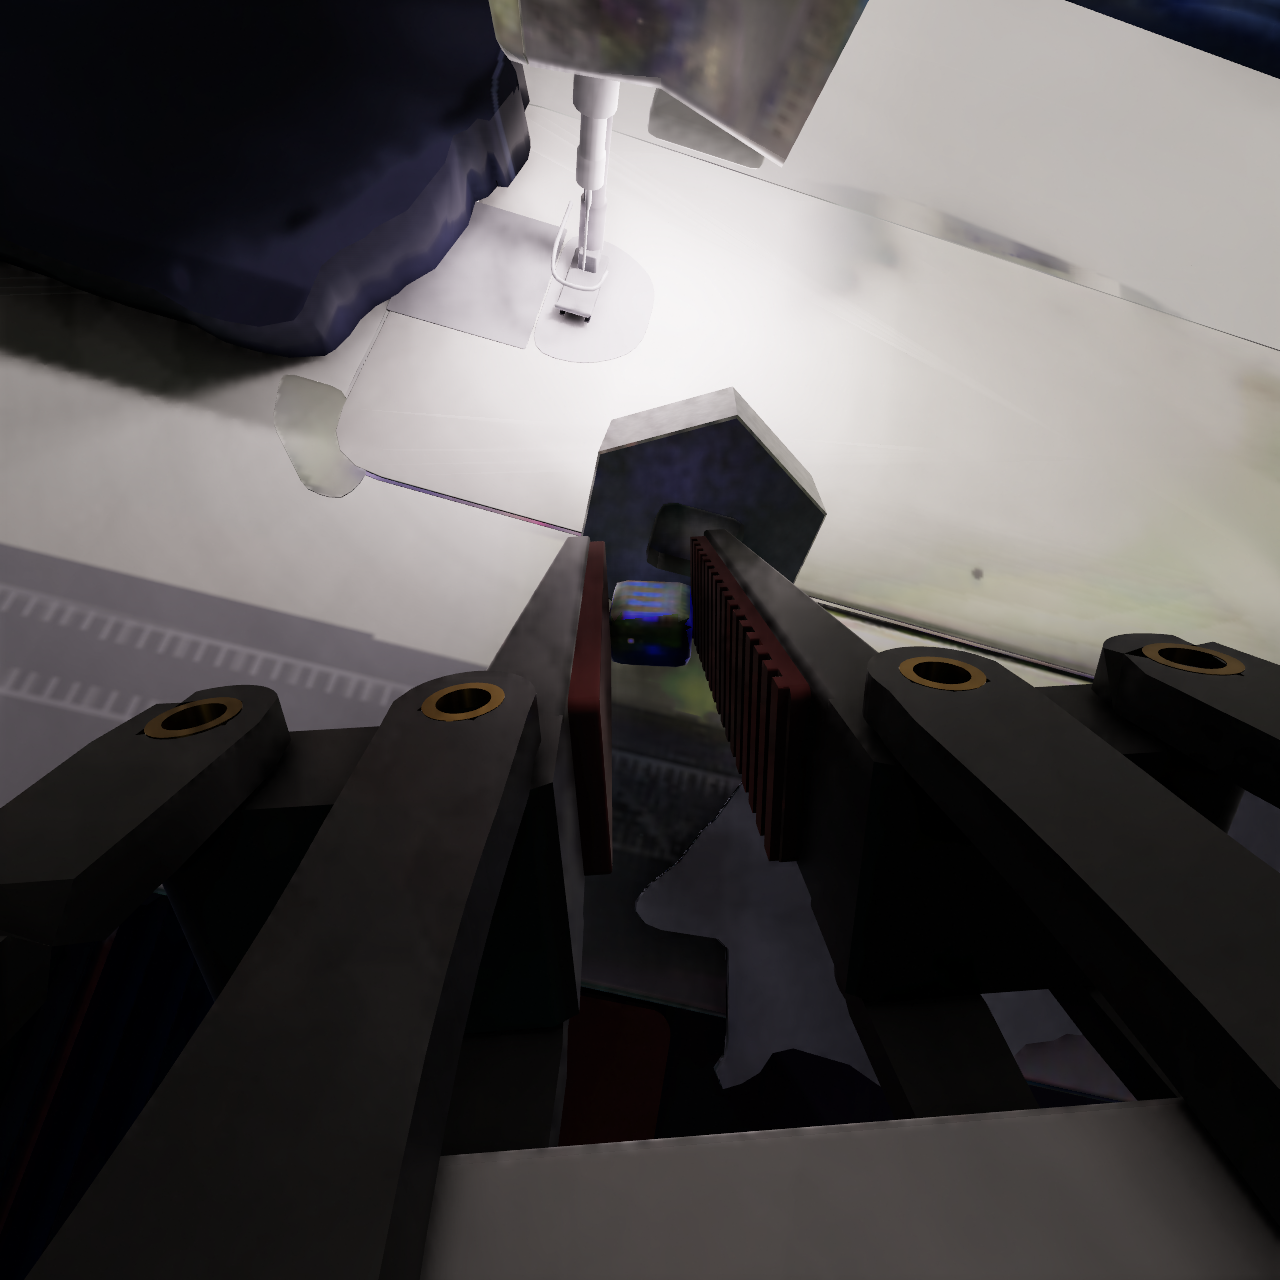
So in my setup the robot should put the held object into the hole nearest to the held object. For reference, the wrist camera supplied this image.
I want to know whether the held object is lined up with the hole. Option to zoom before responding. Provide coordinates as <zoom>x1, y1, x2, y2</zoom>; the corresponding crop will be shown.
<zoom>550, 430, 820, 700</zoom>
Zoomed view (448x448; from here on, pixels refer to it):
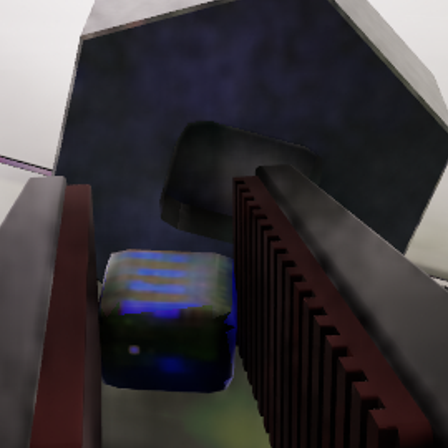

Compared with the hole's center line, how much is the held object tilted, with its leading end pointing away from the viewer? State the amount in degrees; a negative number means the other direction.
-1

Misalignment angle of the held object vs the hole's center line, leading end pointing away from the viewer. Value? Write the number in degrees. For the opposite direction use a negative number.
-1
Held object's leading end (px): (171,290)
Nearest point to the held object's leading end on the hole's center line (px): (238,254)
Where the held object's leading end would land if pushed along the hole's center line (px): (179,223)

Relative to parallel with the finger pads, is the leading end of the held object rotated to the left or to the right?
Right
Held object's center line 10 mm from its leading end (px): (166,335)
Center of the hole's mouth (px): (239,189)
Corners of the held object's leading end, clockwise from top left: (106,243), (239,248), (234,334), (109,328)

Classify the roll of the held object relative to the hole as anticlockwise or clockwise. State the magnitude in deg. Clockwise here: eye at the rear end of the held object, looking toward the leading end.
14 degrees anticlockwise

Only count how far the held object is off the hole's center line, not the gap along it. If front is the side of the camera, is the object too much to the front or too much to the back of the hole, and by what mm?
Too much to the back, 6 mm.

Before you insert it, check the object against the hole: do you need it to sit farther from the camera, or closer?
Closer
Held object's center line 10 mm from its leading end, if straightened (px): (166,333)
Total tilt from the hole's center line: 1 degree
